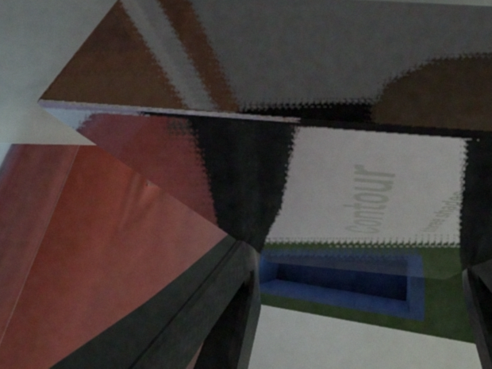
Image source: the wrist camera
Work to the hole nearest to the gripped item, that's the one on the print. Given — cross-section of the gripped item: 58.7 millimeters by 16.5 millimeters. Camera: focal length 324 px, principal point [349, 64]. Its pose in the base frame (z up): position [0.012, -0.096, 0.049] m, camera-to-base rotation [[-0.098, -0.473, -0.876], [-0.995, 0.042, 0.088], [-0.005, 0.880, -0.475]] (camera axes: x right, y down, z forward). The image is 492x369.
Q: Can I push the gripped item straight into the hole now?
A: Not yet. Tilt the gripped item's back end 6° to the left and 10° toward the bottom of the picture, pivoting on its leading end. Roll it 3° clockwise, as seen from its back end. Move the gripped item 12.0 mm to the left and 10.0 mm toward the bottom of the picture. Then guide it straight in.

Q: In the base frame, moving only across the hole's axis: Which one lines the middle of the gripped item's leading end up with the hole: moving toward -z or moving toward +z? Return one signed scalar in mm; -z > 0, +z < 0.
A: -10.1

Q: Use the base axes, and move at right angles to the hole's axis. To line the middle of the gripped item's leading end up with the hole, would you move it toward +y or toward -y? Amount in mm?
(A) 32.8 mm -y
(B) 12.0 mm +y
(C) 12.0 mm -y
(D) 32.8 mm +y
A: B

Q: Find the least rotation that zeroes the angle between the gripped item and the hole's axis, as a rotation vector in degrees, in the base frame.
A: [0, -10, 6]

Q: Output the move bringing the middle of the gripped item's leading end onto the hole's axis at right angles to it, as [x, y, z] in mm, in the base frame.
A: [-0.1, 12.0, 10.1]

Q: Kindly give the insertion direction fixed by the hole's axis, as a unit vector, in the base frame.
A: [-1.00, -0.01, 0.00]

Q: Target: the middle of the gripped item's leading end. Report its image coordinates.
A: [357, 242]

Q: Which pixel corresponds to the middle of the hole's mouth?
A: [332, 270]

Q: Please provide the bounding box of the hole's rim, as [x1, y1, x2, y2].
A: [254, 233, 411, 313]

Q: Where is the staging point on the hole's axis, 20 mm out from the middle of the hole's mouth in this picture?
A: [323, 275]

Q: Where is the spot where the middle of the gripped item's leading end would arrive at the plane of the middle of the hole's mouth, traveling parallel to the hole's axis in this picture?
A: [362, 242]
